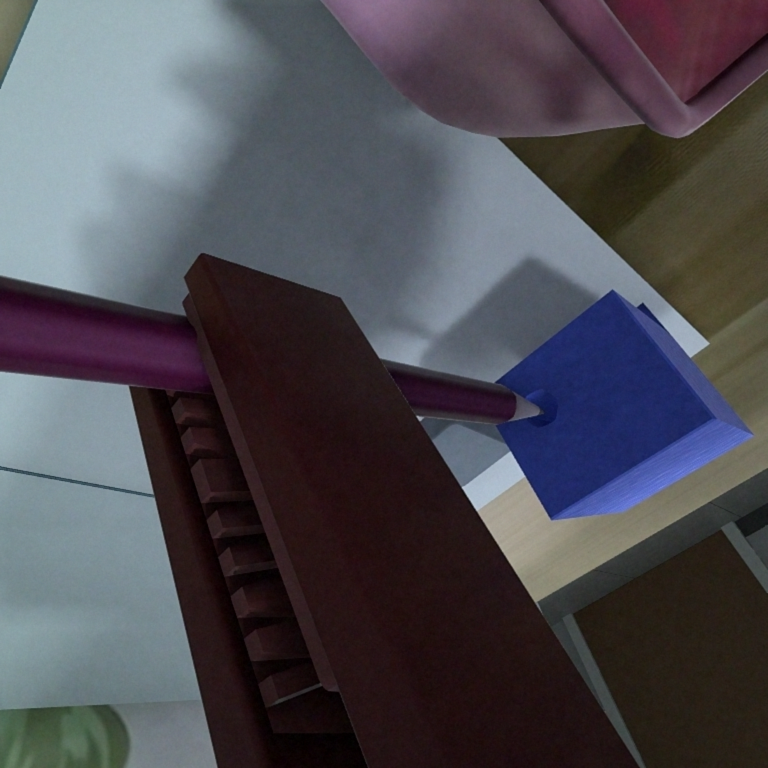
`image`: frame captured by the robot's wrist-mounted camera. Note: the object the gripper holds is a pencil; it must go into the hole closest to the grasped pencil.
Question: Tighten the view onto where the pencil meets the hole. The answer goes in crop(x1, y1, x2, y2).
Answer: crop(470, 350, 600, 480)
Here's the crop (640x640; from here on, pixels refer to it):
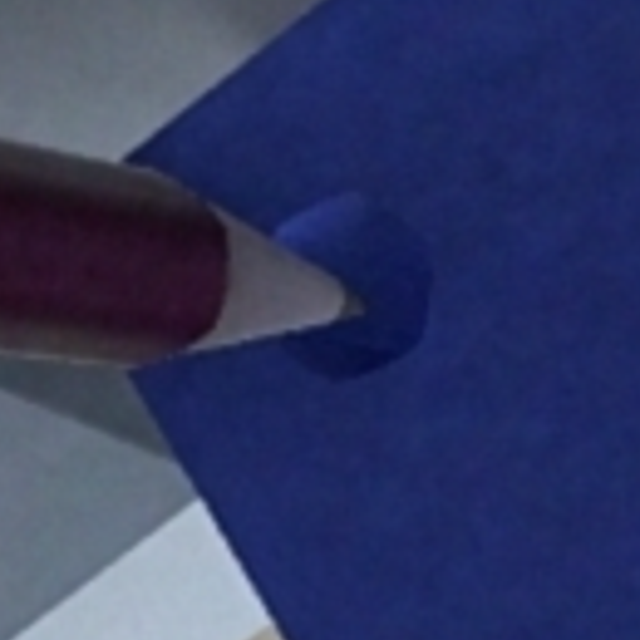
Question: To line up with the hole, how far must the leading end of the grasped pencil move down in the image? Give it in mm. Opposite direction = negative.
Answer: -0.6
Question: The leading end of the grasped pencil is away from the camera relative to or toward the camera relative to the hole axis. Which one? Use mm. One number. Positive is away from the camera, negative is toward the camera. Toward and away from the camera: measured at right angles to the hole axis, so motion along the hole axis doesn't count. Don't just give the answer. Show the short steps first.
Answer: Leading end at (360,304), hole at (344,287)
Gap along the axis ≈ 2.6 mm
Pushed straight in, it lands at (382,309)
Its miss has a component of 41.6 px toward the camera
Scale that way ≈ 19.31 px/mm
Offset = 41.6 / 19.31 = 2.2 mm
=> -2.2
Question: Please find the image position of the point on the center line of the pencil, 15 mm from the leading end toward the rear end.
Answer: (216,281)
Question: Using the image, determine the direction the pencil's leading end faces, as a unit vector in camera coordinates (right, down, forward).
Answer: [0.63, 0.11, 0.77]
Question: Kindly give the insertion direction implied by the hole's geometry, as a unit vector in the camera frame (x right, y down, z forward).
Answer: [0.63, 0.13, 0.77]
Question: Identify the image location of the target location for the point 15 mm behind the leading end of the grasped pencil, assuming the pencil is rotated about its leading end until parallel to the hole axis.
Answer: (217,272)
